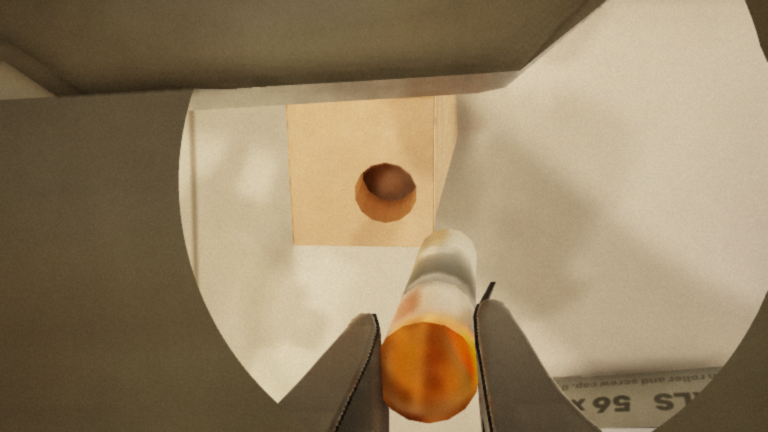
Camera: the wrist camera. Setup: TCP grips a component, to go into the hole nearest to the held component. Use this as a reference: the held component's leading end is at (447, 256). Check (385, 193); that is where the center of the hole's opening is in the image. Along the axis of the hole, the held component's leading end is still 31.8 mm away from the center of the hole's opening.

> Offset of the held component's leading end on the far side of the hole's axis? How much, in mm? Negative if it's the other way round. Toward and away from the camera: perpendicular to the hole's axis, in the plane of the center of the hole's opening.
5.0

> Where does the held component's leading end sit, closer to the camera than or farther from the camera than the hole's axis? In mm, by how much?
5.0 mm farther

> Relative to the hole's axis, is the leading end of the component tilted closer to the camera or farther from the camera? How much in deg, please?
8 degrees farther

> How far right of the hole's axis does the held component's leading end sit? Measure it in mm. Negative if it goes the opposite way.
18.6

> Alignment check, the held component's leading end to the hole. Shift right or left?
left
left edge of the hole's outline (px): (354, 189)
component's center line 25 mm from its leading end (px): (443, 281)
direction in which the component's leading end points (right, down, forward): [0.12, -0.17, 0.98]
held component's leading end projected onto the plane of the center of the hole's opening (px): (447, 217)
